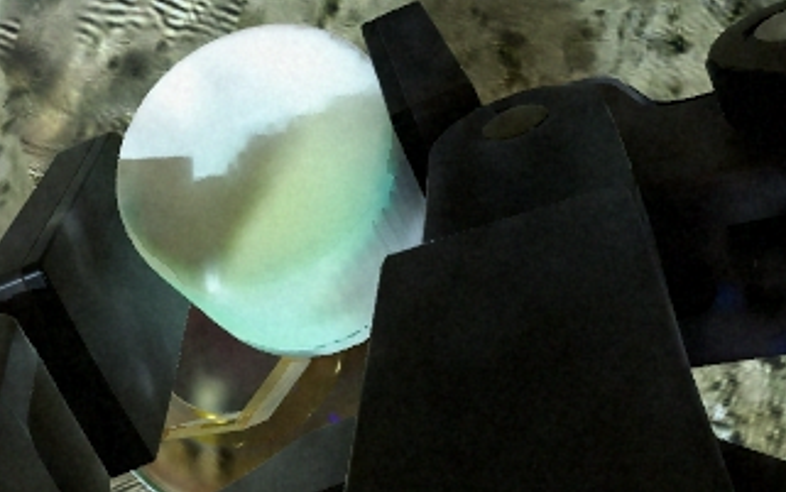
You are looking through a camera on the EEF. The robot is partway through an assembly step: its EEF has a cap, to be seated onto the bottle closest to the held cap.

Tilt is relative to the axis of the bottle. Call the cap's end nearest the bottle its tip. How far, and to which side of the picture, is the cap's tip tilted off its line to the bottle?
8° to the right
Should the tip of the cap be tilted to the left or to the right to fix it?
The tip should be tilted to the left.
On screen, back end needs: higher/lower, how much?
Lower, 13°
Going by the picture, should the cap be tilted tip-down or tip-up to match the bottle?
tip-up
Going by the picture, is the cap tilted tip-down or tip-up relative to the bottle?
tip-down
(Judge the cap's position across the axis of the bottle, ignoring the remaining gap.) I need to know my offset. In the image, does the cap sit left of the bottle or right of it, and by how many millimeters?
Right of it, 17 mm
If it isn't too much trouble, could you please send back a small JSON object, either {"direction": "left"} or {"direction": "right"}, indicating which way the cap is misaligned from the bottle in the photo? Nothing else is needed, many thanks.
{"direction": "right"}
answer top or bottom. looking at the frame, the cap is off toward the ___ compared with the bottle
top
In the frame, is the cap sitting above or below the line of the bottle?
Above
